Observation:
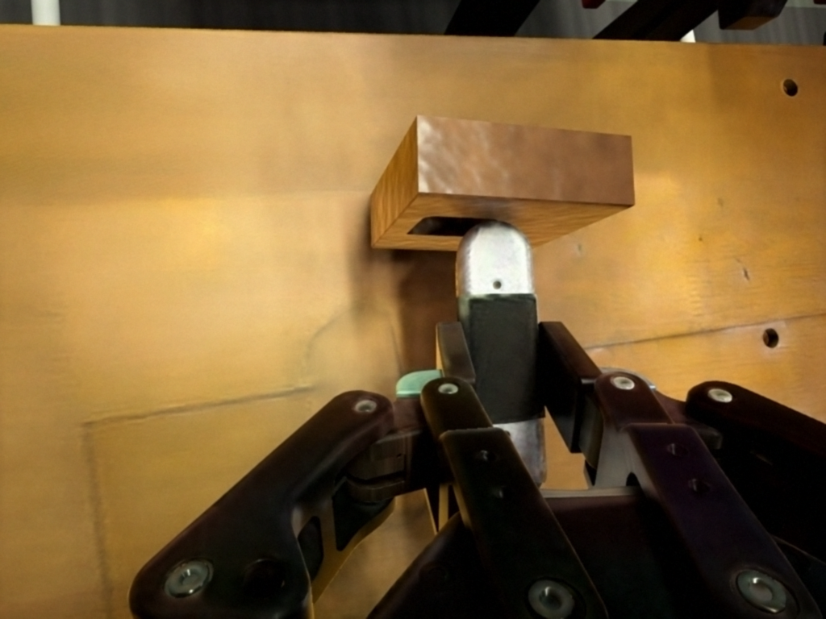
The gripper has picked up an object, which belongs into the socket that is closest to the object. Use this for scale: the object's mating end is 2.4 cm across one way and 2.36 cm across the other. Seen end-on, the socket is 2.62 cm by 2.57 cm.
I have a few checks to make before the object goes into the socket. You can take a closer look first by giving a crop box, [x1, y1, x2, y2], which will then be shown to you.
[360, 130, 660, 430]
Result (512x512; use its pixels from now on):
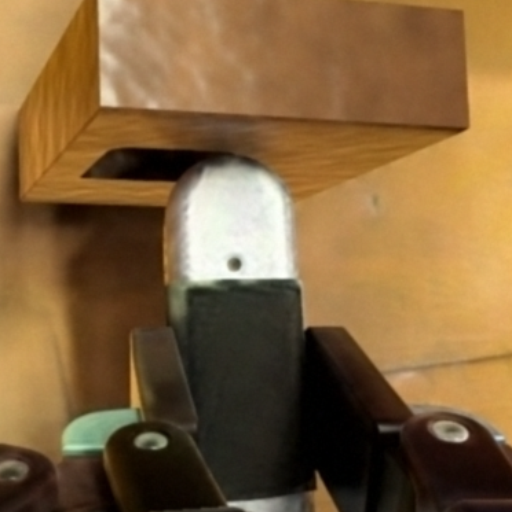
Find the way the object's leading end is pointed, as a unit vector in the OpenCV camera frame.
[-0.03, -0.98, 0.18]
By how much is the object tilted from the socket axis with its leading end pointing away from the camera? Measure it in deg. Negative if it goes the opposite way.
5
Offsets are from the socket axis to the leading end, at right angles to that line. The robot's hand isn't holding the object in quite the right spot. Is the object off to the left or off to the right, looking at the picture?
It's off to the right.
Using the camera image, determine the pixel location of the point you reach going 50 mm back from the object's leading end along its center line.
[236, 429]
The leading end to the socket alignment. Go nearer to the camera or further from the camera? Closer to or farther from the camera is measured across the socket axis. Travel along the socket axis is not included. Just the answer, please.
Further
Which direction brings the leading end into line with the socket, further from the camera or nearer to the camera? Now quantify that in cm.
Further, 0.23 cm
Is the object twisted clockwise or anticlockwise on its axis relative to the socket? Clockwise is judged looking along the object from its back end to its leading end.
Anticlockwise
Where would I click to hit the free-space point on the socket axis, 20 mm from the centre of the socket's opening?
[158, 265]
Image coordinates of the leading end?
[222, 170]
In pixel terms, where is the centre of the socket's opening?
[156, 166]
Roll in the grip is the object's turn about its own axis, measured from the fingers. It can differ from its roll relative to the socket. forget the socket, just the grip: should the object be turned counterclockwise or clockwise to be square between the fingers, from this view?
clockwise
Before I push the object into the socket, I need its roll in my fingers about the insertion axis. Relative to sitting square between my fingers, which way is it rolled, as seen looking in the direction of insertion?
Counterclockwise
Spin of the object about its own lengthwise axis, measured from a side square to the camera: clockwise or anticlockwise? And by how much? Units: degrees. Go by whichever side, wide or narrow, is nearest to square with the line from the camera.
Clockwise, 6 deg
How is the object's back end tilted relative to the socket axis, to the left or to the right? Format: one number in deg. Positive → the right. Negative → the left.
1
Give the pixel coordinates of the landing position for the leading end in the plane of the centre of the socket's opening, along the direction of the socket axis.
[222, 160]
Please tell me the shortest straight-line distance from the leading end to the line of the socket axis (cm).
1.31 cm
